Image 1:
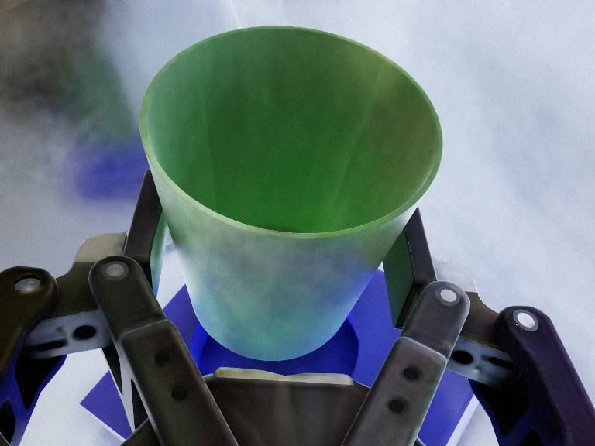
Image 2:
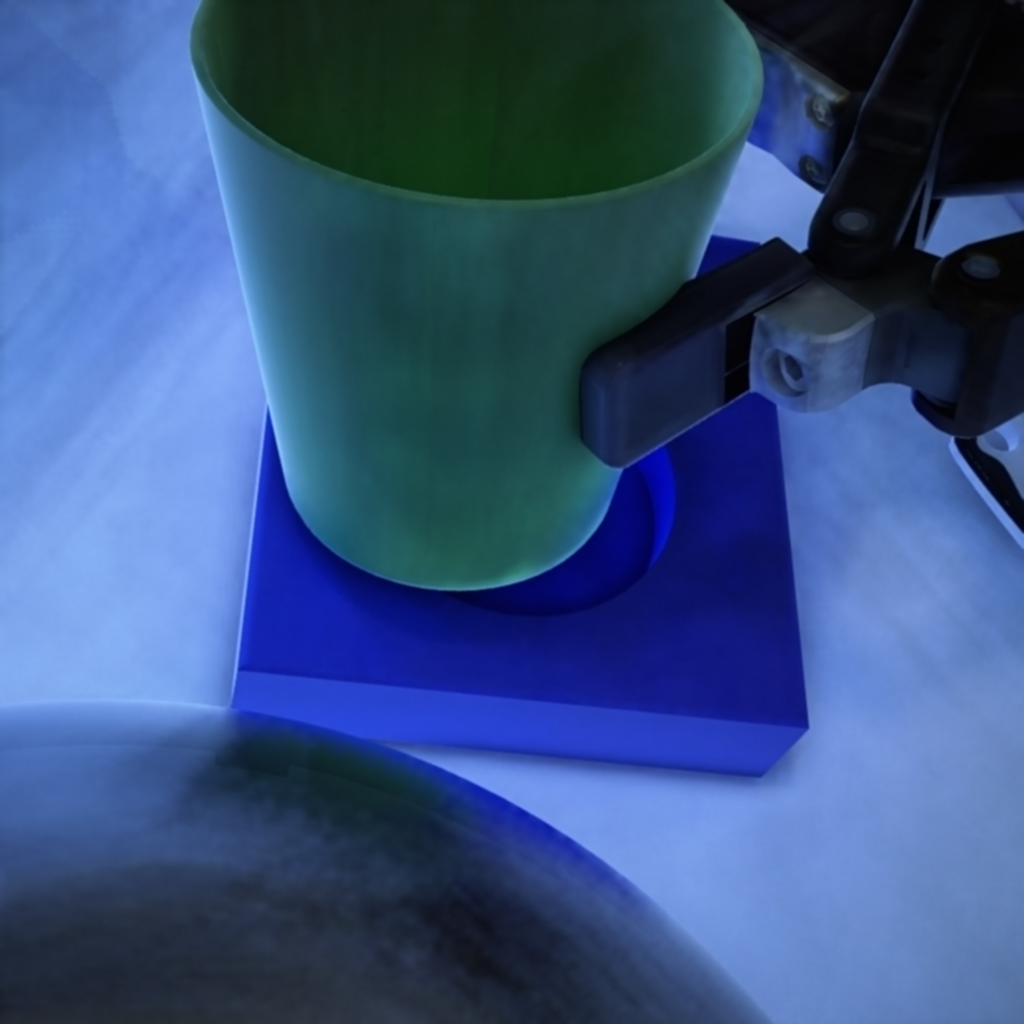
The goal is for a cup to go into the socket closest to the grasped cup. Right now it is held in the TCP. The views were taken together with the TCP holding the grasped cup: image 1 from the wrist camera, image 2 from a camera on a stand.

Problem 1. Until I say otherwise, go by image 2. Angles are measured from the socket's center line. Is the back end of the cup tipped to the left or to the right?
left
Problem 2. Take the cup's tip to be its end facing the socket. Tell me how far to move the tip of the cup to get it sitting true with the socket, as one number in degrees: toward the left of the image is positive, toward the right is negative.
11°
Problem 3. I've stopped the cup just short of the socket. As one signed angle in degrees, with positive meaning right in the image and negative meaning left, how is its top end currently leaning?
-11°
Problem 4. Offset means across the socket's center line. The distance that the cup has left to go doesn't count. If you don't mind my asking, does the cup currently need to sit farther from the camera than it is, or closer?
farther
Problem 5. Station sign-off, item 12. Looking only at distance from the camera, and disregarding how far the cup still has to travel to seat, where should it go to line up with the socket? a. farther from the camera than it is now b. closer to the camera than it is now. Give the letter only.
a
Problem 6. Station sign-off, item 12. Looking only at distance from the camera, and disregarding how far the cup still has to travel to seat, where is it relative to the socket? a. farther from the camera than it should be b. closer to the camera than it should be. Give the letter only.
b
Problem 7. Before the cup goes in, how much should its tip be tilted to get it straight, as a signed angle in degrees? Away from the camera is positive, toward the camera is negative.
+10°
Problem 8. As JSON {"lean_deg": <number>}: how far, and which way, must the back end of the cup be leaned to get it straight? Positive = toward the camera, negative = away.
{"lean_deg": 10}
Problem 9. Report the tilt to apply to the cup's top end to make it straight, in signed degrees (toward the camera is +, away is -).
+10°
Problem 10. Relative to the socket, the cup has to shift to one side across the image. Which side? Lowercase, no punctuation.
right
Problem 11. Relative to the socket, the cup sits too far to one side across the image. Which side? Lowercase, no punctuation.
left
